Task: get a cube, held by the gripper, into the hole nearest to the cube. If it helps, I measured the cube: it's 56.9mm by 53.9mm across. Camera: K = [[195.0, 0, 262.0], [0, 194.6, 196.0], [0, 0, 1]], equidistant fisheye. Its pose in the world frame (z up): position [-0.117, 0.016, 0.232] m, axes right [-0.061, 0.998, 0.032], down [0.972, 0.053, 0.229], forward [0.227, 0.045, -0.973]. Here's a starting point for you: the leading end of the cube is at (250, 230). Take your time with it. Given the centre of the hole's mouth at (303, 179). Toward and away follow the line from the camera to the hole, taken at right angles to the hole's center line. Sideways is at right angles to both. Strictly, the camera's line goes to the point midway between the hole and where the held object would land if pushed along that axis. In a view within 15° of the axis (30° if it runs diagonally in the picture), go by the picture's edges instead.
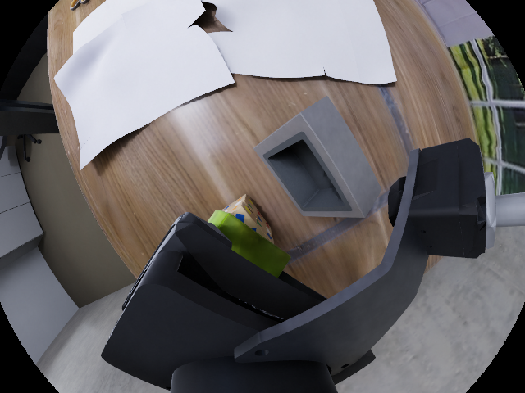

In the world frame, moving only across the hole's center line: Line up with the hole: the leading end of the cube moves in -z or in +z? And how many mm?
+z, 13 mm
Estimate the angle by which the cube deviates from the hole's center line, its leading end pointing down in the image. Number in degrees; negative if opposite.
-12
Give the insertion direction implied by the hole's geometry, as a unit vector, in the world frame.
[-0.57, 0.68, -0.46]
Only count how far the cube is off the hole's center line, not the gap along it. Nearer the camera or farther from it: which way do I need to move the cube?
Nearer the camera.
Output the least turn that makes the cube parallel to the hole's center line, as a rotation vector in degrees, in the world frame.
[2, -7, -12]
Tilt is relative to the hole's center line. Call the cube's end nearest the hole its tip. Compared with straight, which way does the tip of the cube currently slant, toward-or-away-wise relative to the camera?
Toward the camera
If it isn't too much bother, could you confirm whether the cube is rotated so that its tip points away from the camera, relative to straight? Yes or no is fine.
No
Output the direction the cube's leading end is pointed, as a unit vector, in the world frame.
[-0.76, 0.52, -0.40]
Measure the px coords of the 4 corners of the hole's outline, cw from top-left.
(267, 158), (302, 138), (345, 206), (303, 207)
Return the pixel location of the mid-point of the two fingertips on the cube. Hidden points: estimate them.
(238, 251)
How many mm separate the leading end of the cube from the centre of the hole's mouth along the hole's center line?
58 mm
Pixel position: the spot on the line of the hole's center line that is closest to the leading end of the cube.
(253, 227)
